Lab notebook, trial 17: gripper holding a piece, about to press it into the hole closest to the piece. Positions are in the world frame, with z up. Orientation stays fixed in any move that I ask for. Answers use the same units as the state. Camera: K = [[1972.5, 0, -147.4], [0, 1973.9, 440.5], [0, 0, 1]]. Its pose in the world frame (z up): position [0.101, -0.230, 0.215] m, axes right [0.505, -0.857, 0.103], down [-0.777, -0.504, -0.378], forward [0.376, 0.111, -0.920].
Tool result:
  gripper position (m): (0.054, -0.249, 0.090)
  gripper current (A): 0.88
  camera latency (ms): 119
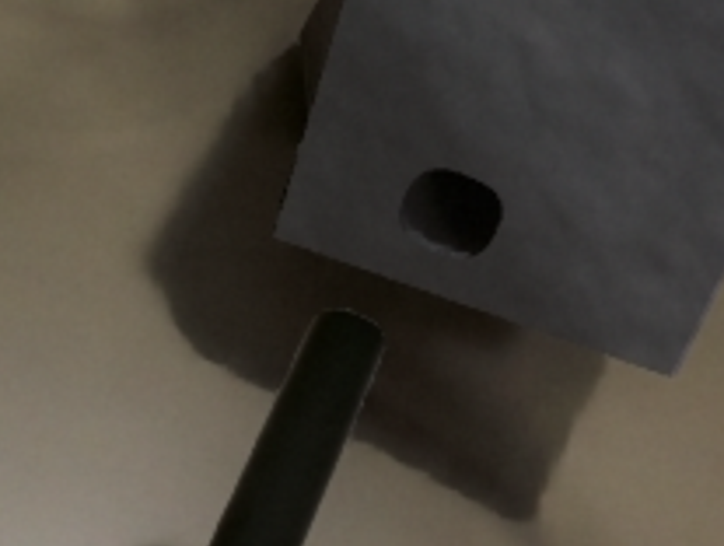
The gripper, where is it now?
(0.054, -0.249, 0.090)
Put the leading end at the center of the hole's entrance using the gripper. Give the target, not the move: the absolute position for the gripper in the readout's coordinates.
(0.079, -0.253, 0.081)
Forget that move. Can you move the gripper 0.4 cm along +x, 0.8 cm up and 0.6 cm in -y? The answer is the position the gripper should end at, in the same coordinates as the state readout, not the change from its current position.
(0.058, -0.255, 0.098)
